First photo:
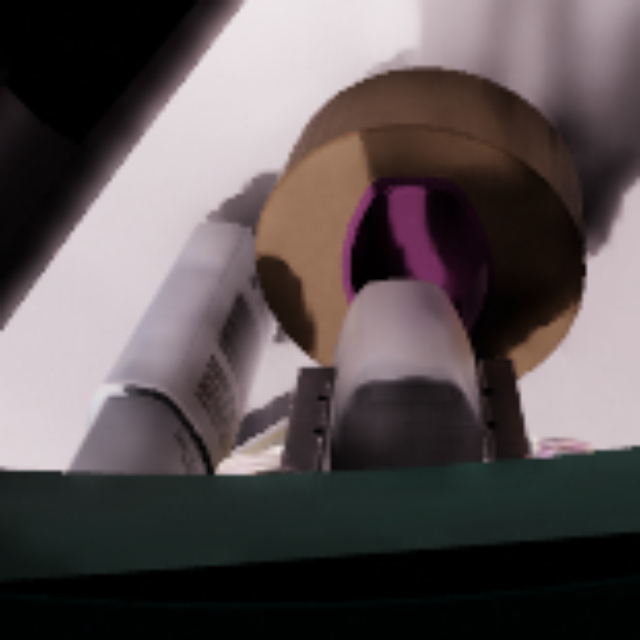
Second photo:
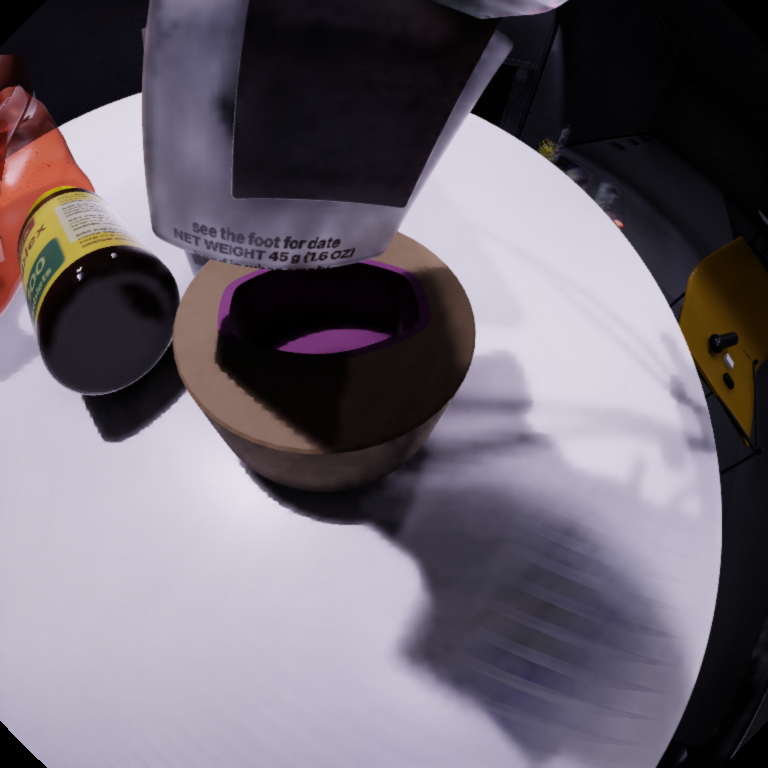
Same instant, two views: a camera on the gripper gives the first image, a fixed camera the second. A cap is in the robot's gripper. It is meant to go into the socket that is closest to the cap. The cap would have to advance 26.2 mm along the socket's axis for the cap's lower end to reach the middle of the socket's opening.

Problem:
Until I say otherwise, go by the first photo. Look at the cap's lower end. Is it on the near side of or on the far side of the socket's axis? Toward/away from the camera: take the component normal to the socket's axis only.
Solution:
far side
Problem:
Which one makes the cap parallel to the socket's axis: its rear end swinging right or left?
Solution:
left
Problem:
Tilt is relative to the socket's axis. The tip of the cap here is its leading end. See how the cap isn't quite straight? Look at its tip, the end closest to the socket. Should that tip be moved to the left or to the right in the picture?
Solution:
Right
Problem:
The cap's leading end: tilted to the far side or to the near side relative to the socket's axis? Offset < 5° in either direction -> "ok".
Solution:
far side
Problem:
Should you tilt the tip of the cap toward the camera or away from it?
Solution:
toward
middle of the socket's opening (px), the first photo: (417, 276)
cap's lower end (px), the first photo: (403, 379)
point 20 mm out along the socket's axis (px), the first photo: (407, 326)
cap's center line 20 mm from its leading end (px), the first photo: (406, 422)
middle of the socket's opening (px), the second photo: (323, 300)
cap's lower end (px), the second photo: (273, 211)
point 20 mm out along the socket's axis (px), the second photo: (323, 235)
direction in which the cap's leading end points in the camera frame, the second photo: [-0.37, 0.37, 0.85]
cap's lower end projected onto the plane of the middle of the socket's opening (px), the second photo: (284, 302)
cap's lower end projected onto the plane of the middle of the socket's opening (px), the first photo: (416, 309)
